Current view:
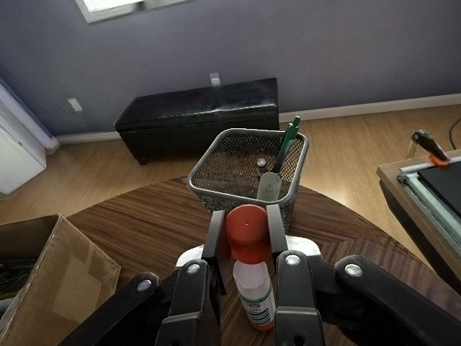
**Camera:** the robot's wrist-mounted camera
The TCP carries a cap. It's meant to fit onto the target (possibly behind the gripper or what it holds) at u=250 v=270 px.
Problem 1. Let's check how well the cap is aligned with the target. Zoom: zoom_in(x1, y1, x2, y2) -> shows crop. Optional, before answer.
zoom_in(200, 210, 300, 310)
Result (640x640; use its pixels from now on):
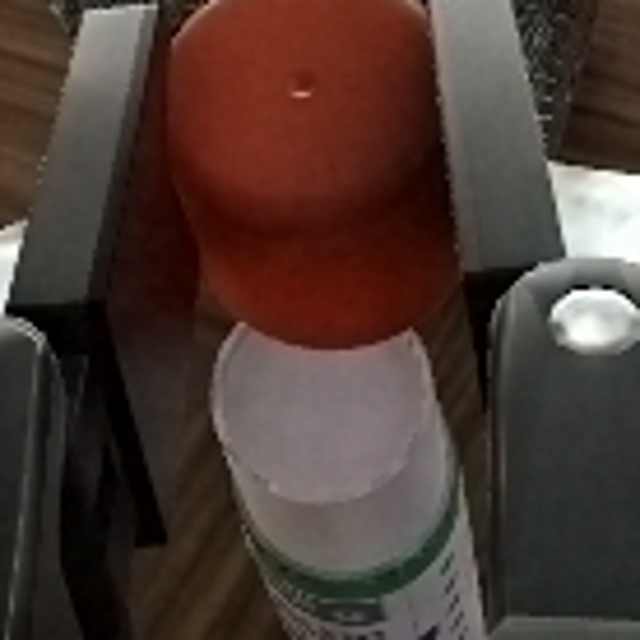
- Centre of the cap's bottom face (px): [334, 213]
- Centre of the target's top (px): [320, 388]
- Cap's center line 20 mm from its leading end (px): [303, 93]
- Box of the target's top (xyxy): [210, 284, 433, 503]
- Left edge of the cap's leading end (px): [196, 249]
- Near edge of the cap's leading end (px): [370, 347]
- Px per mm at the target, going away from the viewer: 9.4
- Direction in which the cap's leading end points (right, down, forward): [0.19, 0.70, 0.69]
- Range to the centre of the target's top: 17.1 cm
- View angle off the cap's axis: 29°
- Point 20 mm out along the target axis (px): [294, 297]
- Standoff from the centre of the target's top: 2.98 cm
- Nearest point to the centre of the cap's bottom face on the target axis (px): [280, 246]
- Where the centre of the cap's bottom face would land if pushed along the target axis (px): [367, 357]
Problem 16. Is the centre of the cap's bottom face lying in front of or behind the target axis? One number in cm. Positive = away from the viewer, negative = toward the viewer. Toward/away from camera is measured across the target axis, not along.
0.19
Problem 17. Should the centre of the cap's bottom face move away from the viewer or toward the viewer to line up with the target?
Toward
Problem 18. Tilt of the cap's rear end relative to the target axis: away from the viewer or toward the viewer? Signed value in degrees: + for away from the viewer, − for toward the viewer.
-1
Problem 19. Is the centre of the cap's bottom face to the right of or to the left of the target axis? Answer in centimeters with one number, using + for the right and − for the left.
0.55
